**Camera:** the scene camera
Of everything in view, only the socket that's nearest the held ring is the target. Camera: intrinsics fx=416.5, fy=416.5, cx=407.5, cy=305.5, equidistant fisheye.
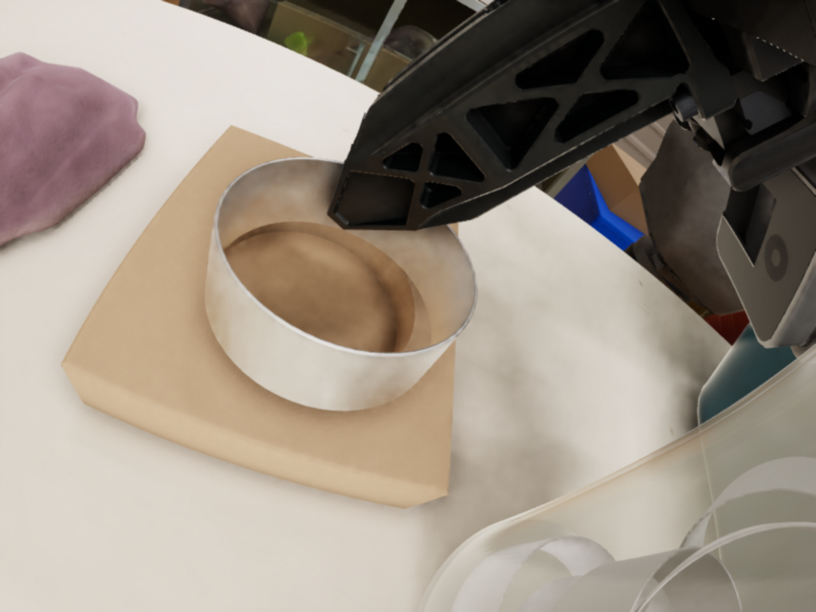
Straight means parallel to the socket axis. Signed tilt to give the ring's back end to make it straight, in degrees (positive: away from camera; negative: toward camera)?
-4.7°
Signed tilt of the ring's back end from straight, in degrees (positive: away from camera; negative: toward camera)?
+4.7°
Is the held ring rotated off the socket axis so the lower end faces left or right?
Right
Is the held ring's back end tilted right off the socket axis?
No
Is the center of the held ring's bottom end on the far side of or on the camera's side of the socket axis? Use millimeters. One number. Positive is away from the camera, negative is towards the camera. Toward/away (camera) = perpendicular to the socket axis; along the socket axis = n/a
-10.5
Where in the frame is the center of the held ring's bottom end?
x=326, y=300
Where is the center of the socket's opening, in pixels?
x=316, y=282
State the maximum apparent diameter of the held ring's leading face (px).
238
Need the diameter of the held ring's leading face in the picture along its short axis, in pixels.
179
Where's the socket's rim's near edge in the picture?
x=271, y=371
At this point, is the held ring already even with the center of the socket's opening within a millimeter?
No
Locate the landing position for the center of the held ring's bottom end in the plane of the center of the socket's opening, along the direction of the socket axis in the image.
x=313, y=323
